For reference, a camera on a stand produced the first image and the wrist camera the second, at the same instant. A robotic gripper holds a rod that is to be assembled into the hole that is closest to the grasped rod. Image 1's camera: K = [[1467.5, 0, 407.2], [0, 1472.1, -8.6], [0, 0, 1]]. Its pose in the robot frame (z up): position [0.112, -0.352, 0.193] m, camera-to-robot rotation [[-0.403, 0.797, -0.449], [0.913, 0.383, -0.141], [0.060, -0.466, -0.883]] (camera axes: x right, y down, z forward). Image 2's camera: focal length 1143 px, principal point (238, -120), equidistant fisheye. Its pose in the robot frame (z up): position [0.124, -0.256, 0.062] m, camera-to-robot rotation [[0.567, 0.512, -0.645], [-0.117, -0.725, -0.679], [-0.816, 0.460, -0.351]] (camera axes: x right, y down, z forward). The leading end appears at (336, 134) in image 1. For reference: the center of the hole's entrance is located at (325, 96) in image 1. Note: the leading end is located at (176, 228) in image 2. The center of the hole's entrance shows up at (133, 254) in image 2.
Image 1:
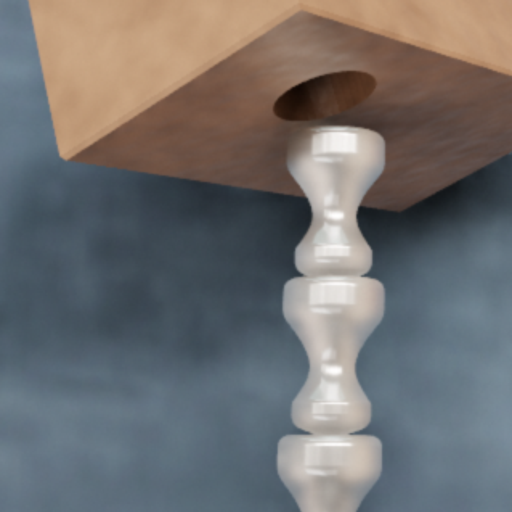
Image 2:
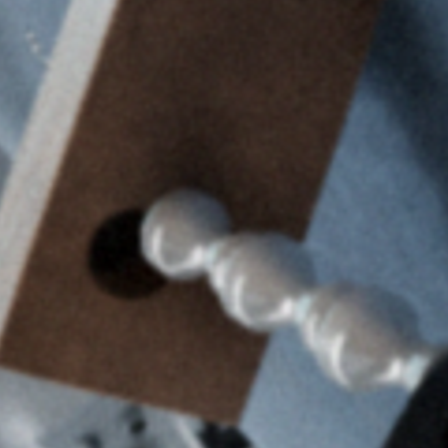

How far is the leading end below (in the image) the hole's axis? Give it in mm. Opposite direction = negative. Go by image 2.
-4

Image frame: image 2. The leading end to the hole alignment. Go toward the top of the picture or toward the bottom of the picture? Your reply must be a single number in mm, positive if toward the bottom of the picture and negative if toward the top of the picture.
4

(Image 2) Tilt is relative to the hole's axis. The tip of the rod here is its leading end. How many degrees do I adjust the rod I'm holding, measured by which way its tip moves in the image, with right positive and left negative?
17°

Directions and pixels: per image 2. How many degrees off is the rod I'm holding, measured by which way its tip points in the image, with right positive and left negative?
-17°

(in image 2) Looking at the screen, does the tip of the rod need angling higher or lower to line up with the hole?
Lower
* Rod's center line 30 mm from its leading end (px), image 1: (329, 414)
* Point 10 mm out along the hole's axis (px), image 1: (349, 180)
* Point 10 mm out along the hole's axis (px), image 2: (157, 274)
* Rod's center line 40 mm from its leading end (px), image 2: (410, 358)
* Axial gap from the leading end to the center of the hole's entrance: 2 mm
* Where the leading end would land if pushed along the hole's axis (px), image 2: (170, 224)
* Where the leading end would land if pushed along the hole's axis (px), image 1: (331, 116)

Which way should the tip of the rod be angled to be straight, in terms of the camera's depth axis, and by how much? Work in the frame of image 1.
Away from the camera, 8°

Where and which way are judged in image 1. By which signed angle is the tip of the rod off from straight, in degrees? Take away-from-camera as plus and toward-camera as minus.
-8°
